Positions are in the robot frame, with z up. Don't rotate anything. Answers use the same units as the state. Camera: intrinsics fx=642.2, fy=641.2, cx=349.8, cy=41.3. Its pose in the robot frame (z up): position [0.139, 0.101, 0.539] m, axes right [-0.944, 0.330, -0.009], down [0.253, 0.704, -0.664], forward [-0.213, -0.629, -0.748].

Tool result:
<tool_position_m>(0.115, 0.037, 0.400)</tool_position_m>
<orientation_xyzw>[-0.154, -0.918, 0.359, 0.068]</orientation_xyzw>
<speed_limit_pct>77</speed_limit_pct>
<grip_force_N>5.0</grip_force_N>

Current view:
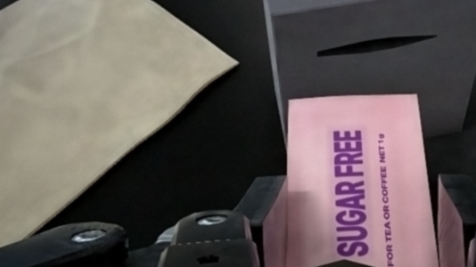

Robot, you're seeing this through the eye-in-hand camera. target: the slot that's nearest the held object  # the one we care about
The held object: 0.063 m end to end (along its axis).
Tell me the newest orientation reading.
[-0.154, -0.918, 0.359, 0.068]
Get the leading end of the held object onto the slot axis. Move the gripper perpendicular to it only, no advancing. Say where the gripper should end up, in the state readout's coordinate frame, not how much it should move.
(0.102, 0.038, 0.392)
